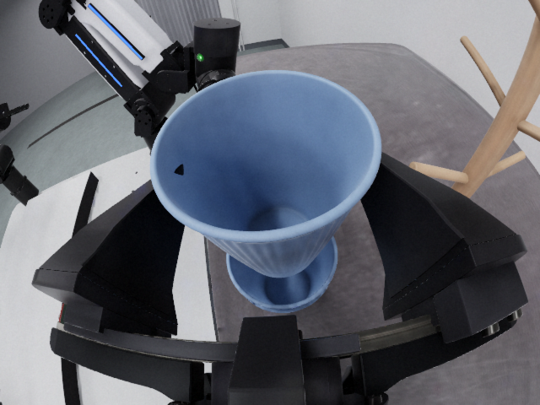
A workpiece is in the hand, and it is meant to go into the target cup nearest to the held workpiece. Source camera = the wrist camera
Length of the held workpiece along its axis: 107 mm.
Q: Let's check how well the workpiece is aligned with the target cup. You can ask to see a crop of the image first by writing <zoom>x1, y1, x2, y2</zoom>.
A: <zoom>100, 40, 430, 370</zoom>
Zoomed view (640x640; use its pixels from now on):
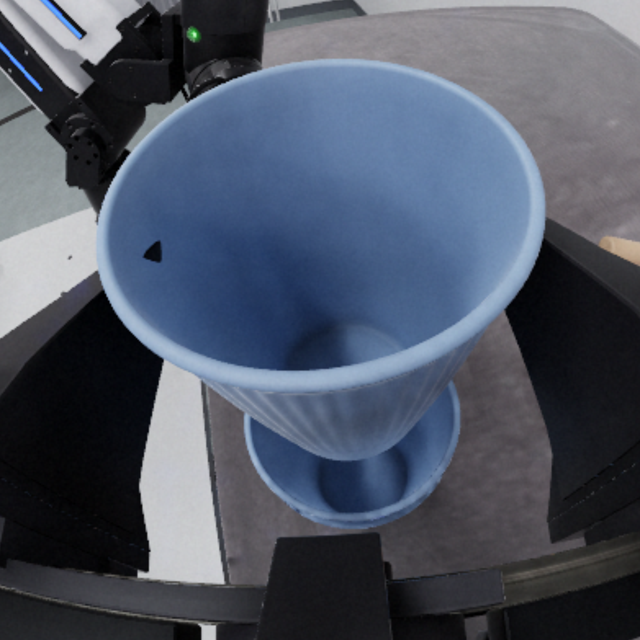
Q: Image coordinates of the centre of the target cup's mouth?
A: (350, 411)
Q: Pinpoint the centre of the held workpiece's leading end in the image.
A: (348, 388)
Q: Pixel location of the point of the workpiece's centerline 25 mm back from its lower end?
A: (343, 361)
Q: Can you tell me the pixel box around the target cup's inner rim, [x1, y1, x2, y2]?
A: [250, 325, 452, 513]
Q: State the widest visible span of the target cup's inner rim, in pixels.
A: 203 px
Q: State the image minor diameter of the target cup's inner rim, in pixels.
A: 187 px
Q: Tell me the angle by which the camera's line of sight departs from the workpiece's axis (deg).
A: 21 degrees
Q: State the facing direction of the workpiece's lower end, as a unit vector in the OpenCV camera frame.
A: [0.10, 0.50, 0.86]
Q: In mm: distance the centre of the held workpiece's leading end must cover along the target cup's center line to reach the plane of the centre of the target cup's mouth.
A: 4.2 mm
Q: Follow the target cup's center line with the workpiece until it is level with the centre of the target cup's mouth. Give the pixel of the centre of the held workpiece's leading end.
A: (348, 393)
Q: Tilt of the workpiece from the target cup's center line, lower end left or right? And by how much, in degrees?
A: 0 degrees
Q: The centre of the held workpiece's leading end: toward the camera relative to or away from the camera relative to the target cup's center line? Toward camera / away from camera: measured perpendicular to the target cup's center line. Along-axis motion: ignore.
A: away
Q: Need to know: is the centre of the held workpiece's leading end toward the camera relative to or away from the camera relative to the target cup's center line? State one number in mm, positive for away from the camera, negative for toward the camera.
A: 7.6
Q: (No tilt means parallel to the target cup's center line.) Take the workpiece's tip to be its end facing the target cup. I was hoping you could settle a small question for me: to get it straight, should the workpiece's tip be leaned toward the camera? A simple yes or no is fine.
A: Yes
